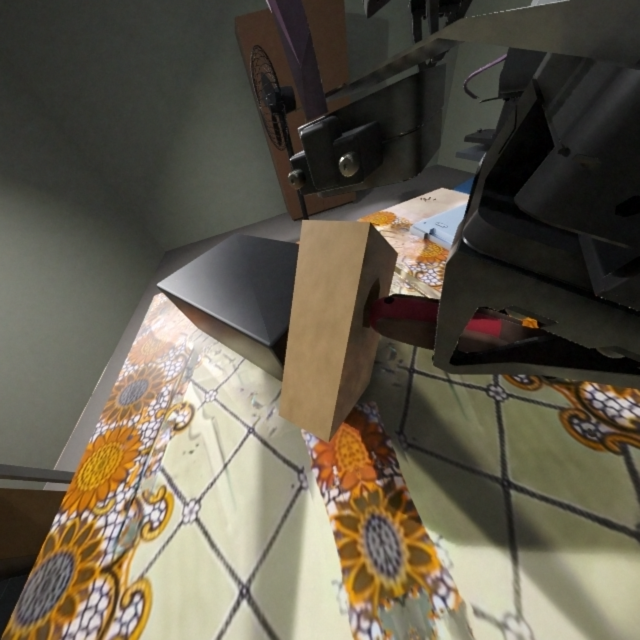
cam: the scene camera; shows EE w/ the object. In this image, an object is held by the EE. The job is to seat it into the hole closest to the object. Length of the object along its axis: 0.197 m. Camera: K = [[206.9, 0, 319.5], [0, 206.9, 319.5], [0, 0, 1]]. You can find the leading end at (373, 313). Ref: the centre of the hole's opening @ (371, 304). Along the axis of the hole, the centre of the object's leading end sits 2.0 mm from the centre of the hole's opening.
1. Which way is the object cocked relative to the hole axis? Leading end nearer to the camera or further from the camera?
Further
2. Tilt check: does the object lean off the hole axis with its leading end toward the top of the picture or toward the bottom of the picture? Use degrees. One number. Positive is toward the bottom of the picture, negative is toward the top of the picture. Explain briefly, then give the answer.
Leading end at (373, 313)
50 mm back along its center line: (463, 331)
If it were straight, that would be at (461, 333)
The difference has a component of 2.2 px toward the top of the picture
At about 1.86 px/mm, that's 2.2 / 1.86 = 1.2 mm
Its rear end leans asin(1.2 / 50) = 1° that way, so its leading end points toward the bottom of the picture
Final answer: 1
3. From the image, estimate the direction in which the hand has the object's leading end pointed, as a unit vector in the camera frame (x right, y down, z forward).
[-0.82, -0.21, 0.53]
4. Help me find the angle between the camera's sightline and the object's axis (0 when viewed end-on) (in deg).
72
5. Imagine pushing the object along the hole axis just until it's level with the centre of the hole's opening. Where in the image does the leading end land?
(370, 312)
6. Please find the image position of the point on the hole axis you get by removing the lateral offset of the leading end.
(374, 305)
